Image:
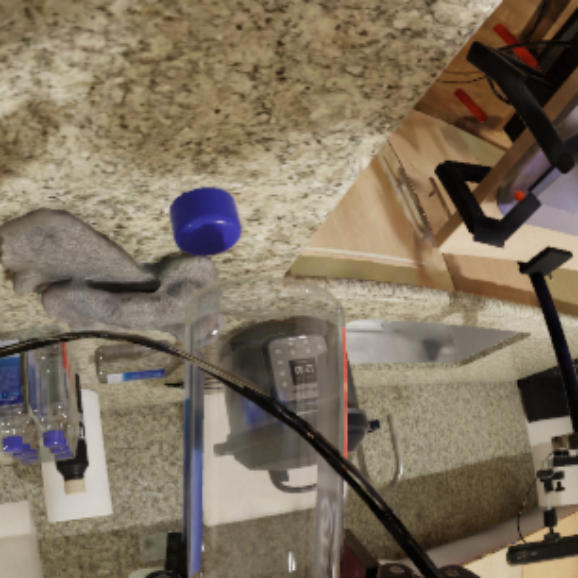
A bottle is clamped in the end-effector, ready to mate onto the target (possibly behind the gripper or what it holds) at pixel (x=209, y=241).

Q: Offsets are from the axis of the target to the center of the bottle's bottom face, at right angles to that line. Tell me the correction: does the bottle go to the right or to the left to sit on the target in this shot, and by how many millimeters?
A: To the left, 17.0 millimeters
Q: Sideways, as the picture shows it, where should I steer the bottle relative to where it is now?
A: Further left
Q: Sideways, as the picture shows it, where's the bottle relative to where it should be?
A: Too far right
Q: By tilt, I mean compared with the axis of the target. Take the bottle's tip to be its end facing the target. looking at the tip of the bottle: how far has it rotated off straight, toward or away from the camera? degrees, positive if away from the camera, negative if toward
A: -5.0°
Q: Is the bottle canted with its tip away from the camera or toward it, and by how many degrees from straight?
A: Tip toward the camera, 5.0°
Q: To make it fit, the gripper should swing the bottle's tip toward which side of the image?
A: Left
